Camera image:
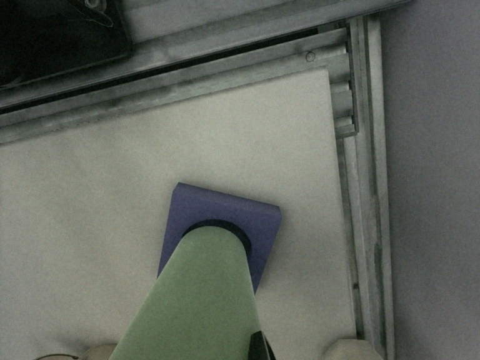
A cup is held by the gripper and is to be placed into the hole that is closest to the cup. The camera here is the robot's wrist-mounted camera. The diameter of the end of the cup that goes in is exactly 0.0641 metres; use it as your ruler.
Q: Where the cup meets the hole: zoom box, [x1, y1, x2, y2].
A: [120, 160, 320, 360]
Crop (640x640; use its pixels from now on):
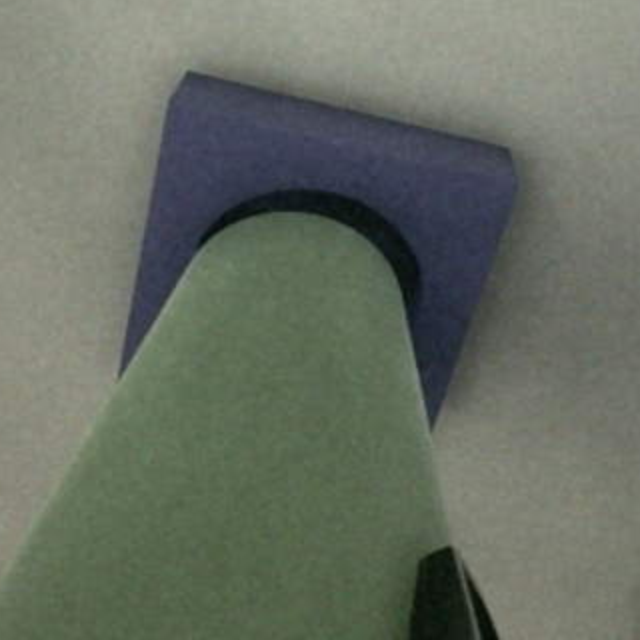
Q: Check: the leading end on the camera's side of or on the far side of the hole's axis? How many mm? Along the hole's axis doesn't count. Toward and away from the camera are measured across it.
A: 2.8 mm to the camera's side
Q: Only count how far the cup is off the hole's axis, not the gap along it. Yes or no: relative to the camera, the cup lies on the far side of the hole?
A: No
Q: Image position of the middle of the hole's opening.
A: [305, 293]
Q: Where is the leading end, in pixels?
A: [292, 304]
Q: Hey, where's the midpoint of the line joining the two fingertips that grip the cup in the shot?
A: [459, 631]
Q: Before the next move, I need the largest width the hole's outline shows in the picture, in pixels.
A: 236
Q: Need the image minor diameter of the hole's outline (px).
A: 197
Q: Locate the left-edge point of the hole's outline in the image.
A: [187, 275]
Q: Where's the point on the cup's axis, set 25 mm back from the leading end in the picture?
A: [281, 365]
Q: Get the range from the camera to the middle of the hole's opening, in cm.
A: 25.8 cm
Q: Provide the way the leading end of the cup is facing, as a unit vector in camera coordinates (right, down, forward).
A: [0.01, -0.35, 0.94]
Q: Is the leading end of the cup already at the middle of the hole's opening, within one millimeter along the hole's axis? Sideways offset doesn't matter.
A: no
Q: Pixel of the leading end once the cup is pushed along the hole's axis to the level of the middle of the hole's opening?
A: [296, 283]
